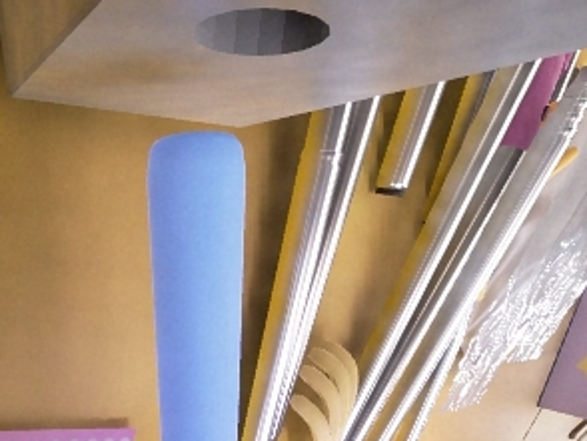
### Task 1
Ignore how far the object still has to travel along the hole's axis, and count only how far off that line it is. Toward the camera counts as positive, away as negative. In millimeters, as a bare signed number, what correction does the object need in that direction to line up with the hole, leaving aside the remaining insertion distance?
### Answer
8

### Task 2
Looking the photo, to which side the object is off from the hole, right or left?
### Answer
Left

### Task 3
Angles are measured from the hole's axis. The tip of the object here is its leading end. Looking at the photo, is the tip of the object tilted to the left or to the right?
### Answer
To the left.

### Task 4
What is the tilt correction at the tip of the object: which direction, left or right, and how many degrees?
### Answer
Right, 5°

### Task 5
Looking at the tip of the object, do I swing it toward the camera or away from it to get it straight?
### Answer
Toward

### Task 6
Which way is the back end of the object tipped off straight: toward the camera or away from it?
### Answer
The back end is tipped toward the camera.
